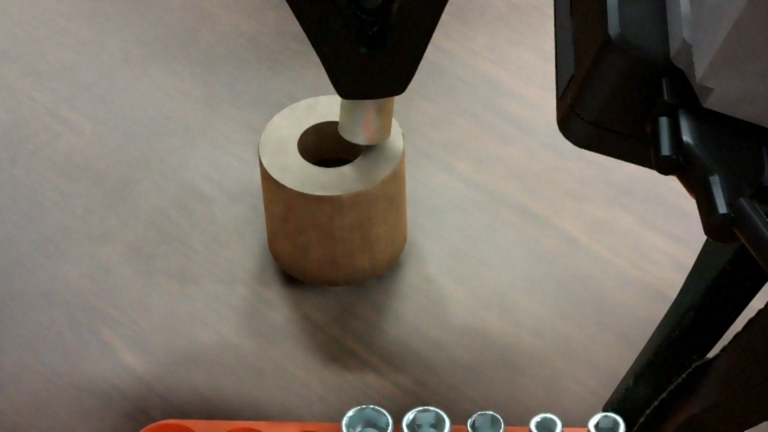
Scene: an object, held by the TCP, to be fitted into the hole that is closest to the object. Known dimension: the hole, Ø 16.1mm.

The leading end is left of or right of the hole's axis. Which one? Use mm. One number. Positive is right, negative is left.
7.9
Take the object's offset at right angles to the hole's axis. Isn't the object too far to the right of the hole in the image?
Yes
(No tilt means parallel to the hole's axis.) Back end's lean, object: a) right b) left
a
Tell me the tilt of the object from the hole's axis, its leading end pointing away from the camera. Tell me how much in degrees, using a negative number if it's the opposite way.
-12
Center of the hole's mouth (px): [331, 143]
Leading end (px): [364, 132]
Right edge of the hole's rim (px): [365, 141]
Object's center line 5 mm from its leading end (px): [366, 114]
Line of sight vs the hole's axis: 46°
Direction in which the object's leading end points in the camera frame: [-0.10, 0.83, 0.55]
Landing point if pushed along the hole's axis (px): [364, 142]
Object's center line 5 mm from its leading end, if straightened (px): [363, 116]
